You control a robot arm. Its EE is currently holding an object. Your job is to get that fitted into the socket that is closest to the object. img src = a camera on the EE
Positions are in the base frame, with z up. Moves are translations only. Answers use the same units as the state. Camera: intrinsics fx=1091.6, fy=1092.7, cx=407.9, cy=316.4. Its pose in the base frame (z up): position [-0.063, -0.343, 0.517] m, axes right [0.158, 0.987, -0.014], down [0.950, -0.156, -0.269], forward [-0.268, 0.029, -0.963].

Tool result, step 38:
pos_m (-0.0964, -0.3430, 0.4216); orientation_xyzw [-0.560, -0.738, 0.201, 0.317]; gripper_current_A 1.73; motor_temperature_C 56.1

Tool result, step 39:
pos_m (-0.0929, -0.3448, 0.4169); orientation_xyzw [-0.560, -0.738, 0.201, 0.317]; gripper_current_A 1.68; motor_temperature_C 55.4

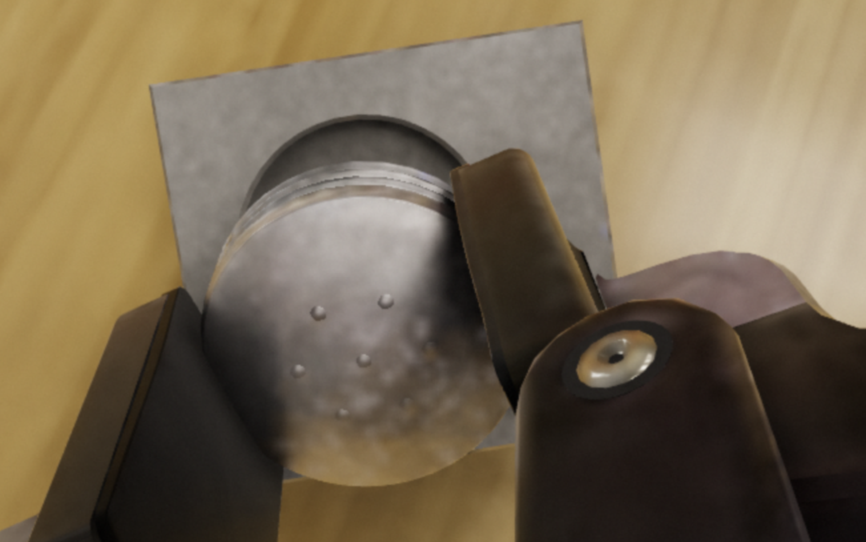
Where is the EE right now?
(-0.0929, -0.3448, 0.4169)
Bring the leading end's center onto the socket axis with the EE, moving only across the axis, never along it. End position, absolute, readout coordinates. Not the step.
(-0.0981, -0.3437, 0.4188)
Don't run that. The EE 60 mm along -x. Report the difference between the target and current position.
(-0.0600, 0.0000, 0.0000)
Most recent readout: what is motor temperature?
55.4 C
